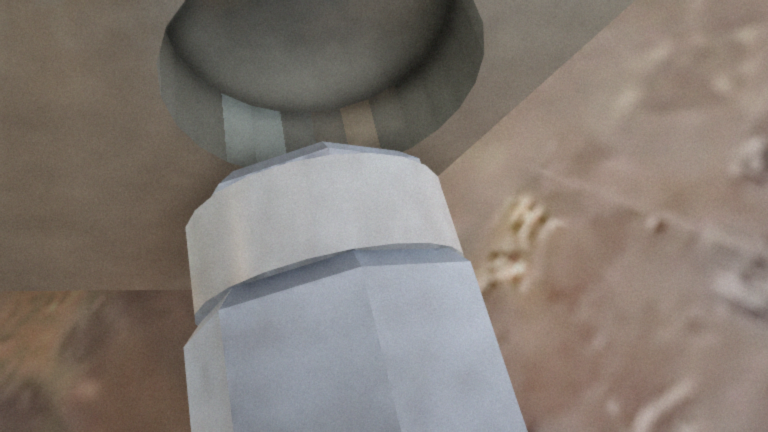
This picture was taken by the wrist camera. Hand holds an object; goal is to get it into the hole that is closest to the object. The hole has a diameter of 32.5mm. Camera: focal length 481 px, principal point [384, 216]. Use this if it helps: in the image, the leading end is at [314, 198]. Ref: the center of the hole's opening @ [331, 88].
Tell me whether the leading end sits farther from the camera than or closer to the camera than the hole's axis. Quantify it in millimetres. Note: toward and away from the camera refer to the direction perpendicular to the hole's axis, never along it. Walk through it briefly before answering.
Leading end at [314, 198], hole at [331, 88]
Gap along the axis ≈ 6.3 mm
Pushed straight in, it lands at [307, 154]
Its miss has a component of 60.0 px farther from the camera
Scale that way ≈ 5.56 px/mm
Offset = 60.0 / 5.56 = 10.8 mm
So: farther, 10.8 mm
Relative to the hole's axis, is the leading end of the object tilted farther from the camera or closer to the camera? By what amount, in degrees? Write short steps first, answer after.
If it were straight, the object would be seen about 60° from end-on
It's seen about 64° from end-on
Its rear end leans 64 - 60 = 4° farther from the camera, so its leading end points closer to the camera
So: closer, 4 deg
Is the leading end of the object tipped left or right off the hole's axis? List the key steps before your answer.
Leading end at [314, 198]
20 mm back along its center line: [352, 371]
If it were straight, that would be at [345, 371]
The difference has a component of 7.0 px right
At about 10.05 px/mm, that's 7.0 / 10.05 = 0.7 mm
Its rear end leans asin(0.7 / 20) = 2° that way, so its leading end points left
So: left
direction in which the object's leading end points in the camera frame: [-0.25, -0.90, 0.37]
